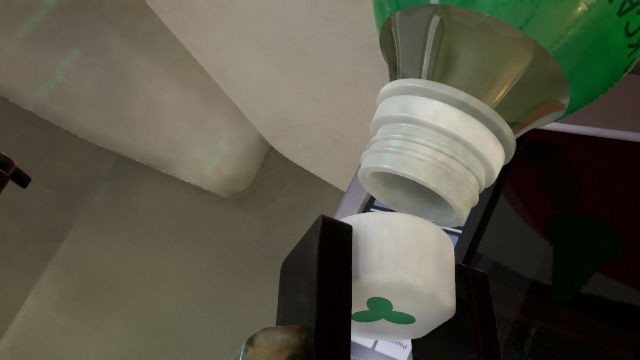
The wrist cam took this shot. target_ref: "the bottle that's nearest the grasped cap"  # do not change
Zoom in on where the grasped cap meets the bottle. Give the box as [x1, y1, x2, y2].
[220, 90, 490, 360]
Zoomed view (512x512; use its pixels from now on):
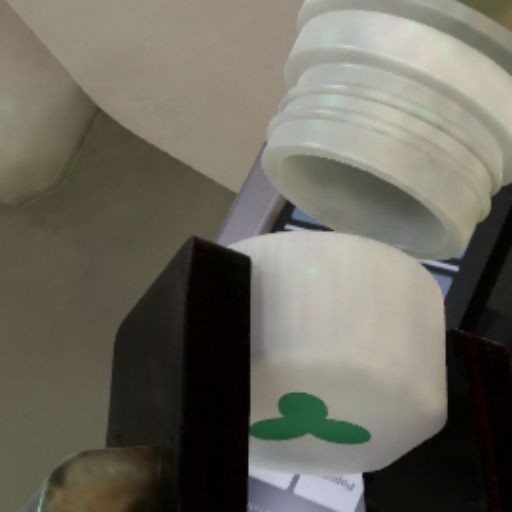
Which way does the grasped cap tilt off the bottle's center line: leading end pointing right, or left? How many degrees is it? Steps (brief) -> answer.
Leading end at [312, 298]
10 mm back along its center line: [310, 373]
If it were straight, that would be at [277, 373]
The difference has a component of 30.4 px right
At about 8.78 px/mm, that's 30.4 / 8.78 = 3.5 mm
Its tail end leans asin(3.5 / 10) = 20° that way, so its leading end points left
=> Left, 20 degrees
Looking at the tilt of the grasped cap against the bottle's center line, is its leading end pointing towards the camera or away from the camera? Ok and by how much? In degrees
Away, 18 degrees
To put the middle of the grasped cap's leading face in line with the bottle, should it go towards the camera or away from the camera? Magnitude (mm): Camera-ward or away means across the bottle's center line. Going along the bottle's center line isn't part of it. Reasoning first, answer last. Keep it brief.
Leading end at [312, 298], bottle at [359, 205]
Gap along the axis ≈ 9.7 mm
Pushed straight on, it lands at [346, 228]
Its miss has a component of 26.0 px away from the camera
Scale that way ≈ 2.78 px/mm
Offset = 26.0 / 2.78 = 9.4 mm
=> Towards, 9.4 mm
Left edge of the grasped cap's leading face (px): [186, 278]
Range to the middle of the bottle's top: 15.0 cm
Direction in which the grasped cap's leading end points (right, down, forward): [0.08, -0.80, 0.59]
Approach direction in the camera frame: [0.44, -0.84, 0.30]
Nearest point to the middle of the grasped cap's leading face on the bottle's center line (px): [324, 279]
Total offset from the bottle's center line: 9.4 mm
